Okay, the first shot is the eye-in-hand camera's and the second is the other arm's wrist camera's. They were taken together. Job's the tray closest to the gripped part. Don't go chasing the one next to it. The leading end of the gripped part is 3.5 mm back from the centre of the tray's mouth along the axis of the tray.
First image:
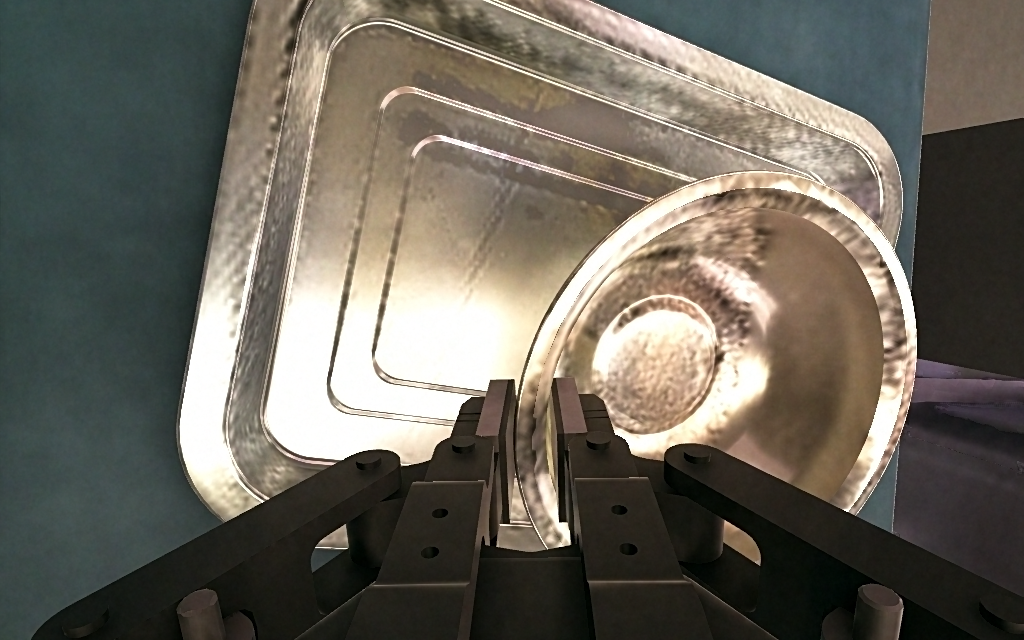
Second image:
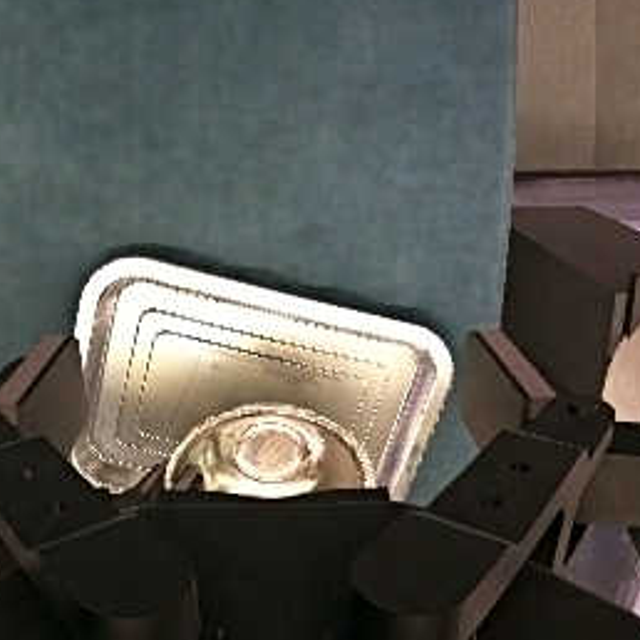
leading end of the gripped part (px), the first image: (656, 365)
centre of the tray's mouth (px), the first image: (614, 303)
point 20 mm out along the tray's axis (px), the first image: (646, 309)
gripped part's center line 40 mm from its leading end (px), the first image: (730, 407)
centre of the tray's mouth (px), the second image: (249, 420)
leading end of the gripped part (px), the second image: (271, 452)
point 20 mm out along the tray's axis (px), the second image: (248, 435)
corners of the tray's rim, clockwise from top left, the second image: (105, 266), (446, 351), (370, 540), (67, 474)
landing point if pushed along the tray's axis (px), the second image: (270, 449)
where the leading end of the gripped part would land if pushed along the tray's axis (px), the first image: (650, 363)
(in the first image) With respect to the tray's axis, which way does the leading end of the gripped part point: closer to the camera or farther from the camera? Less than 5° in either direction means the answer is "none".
none
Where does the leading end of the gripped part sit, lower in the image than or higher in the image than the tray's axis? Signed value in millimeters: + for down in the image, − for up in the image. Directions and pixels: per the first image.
16.7
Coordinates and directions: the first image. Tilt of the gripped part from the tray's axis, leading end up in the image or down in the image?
up
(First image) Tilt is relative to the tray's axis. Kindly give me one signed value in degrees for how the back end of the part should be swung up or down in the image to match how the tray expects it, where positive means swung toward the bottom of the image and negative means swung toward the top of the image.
-6°
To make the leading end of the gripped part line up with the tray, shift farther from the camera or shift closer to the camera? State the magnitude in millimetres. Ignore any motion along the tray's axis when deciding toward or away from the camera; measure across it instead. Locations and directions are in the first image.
closer, 21.1 mm
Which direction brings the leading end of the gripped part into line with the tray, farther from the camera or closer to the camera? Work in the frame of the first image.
closer
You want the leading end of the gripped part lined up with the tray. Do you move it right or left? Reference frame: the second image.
left
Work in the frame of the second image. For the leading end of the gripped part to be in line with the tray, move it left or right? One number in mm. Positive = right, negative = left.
-14.3
